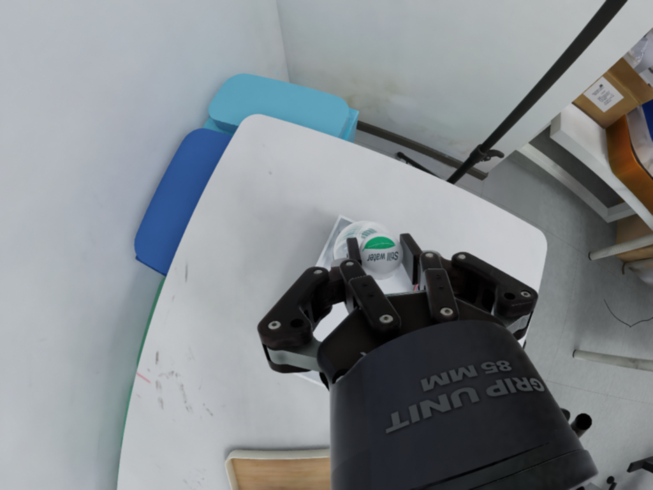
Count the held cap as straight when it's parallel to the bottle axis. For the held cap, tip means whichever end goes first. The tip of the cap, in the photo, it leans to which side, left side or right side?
right
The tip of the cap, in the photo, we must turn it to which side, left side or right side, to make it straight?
left
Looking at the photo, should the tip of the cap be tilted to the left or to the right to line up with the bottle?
To the left.
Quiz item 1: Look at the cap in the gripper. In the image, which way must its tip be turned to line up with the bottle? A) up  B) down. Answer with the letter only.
A
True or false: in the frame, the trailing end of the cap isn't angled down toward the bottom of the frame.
True
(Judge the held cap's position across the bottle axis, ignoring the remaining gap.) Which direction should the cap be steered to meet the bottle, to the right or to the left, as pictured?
It should be steered to the left.
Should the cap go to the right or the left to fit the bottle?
It should go to the left.
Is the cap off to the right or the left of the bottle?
It's off to the right.
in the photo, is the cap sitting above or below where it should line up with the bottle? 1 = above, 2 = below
2
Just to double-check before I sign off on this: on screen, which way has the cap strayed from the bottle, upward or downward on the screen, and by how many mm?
Downward, 18.4 mm
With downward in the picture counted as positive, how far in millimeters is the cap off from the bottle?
+18.4 mm
